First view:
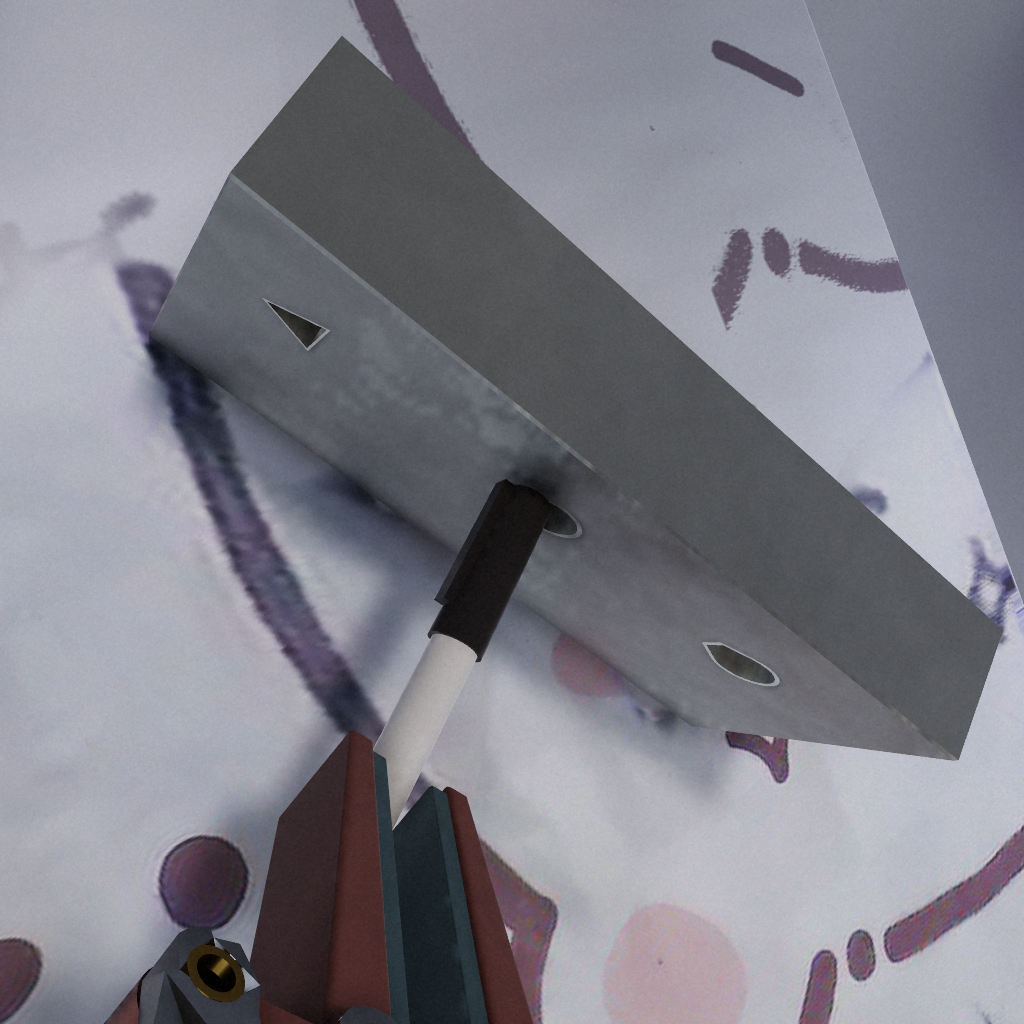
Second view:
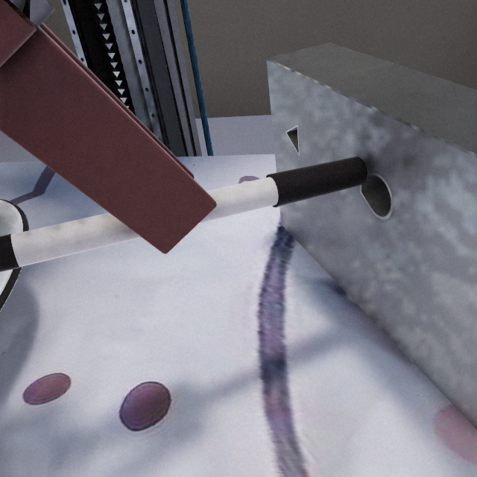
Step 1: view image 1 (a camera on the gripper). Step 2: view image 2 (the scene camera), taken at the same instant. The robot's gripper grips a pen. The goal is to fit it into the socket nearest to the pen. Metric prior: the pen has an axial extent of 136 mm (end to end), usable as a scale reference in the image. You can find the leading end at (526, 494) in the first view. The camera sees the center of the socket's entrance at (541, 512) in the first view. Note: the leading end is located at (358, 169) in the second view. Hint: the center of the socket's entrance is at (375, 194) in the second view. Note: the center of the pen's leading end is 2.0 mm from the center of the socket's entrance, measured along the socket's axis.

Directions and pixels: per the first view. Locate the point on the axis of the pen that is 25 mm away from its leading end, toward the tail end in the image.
(471, 602)
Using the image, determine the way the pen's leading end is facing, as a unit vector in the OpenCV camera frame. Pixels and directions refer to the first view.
[0.41, -0.81, 0.43]
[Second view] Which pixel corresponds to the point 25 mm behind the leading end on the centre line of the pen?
(295, 184)
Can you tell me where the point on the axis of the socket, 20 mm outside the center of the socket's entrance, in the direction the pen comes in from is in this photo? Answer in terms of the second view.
(325, 212)
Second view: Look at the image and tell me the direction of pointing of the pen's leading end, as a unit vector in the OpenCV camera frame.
[0.92, -0.24, 0.31]
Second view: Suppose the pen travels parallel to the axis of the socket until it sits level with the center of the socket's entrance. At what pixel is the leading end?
(363, 167)
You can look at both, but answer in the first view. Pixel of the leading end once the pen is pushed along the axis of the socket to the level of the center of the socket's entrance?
(531, 486)
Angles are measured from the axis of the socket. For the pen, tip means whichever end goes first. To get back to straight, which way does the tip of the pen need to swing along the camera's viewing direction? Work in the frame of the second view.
Toward the camera
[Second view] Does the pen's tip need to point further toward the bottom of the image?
No
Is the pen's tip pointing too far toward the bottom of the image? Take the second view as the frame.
Yes
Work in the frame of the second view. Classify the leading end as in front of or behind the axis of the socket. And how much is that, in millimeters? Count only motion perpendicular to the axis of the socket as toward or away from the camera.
2.1 mm behind
